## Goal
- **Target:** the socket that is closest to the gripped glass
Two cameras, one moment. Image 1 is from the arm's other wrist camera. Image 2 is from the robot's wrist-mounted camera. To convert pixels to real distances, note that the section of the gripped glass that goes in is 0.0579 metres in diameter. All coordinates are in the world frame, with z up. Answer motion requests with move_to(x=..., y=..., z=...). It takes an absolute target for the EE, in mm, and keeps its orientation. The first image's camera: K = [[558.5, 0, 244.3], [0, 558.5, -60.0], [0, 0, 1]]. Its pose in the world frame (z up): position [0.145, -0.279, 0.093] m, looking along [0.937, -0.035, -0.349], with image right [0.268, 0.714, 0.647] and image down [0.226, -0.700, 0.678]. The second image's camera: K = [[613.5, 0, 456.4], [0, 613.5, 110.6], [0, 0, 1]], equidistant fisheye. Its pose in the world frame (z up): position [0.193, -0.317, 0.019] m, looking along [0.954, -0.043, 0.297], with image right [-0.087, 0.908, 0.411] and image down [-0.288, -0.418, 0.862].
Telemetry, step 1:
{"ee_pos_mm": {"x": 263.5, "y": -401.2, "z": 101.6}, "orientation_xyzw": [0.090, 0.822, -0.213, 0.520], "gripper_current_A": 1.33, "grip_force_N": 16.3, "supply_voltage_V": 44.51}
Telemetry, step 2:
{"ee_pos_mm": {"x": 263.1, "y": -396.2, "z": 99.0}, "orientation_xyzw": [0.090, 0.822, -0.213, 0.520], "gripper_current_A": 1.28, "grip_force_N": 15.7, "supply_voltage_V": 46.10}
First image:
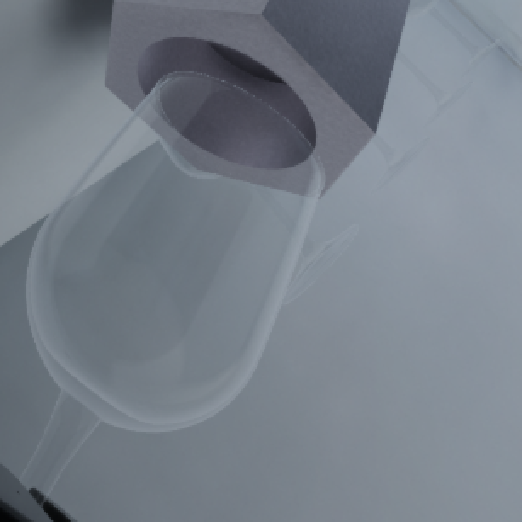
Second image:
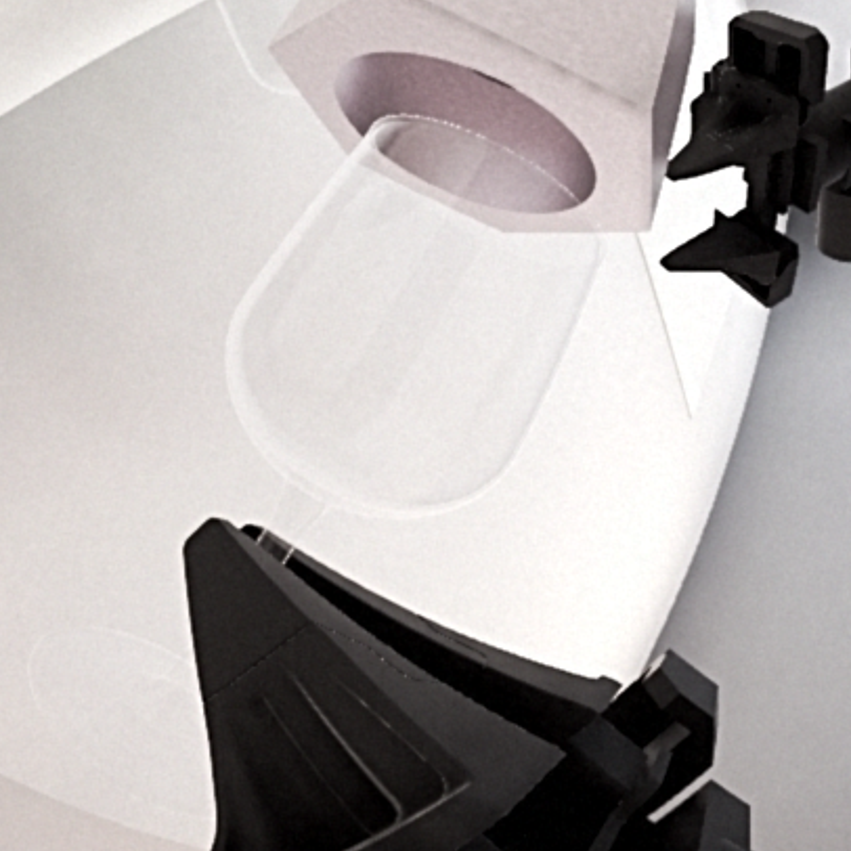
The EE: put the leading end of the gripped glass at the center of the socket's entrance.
move_to(x=271.4, y=-396.4, z=89.0)

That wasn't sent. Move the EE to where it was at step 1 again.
move_to(x=263.5, y=-401.2, z=101.6)
